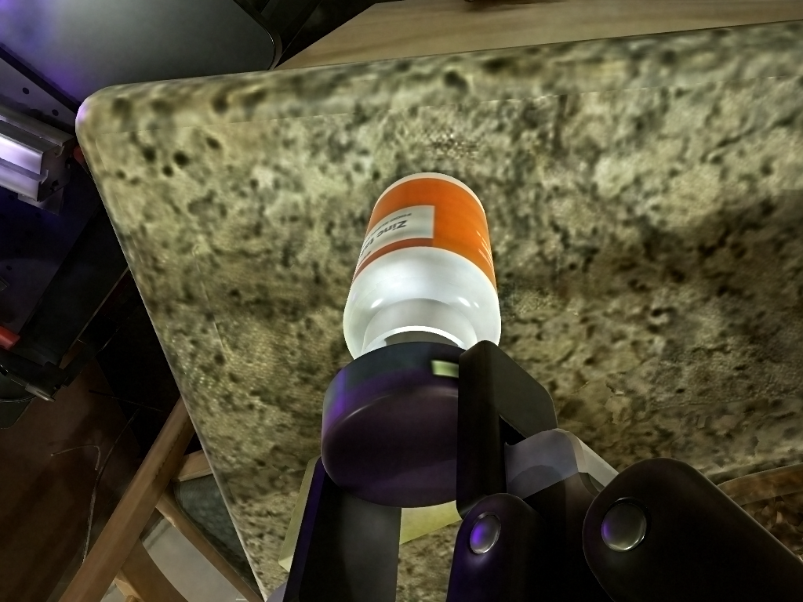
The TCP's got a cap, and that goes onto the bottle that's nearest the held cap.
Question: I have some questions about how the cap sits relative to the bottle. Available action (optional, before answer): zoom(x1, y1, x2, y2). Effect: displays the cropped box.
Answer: zoom(270, 200, 640, 570)
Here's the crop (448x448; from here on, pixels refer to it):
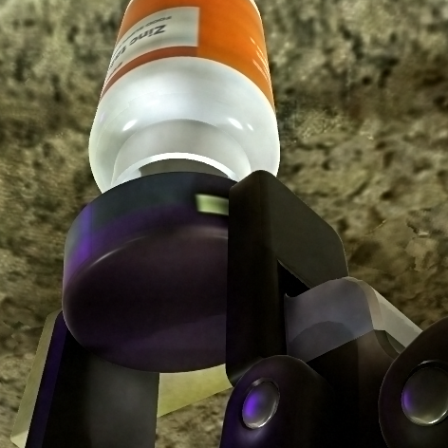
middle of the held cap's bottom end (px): (173, 248)
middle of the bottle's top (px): (179, 212)
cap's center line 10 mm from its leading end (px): (178, 294)
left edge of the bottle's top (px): (106, 206)
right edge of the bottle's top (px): (253, 218)
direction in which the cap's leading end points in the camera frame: [-0.07, -0.63, 0.78]
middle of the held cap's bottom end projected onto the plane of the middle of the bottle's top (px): (180, 155)
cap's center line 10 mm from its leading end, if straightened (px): (170, 289)

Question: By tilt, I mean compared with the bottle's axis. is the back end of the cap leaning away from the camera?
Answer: yes

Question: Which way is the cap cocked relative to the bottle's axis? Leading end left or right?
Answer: left

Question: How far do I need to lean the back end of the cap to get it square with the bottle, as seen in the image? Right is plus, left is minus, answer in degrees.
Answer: -8°

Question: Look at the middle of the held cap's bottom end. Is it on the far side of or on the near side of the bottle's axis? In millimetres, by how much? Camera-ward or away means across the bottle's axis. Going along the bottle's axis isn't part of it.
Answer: near side, 16 mm

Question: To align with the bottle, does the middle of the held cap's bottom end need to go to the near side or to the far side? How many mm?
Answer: far side, 16 mm
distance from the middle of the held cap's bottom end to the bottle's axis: 16 mm
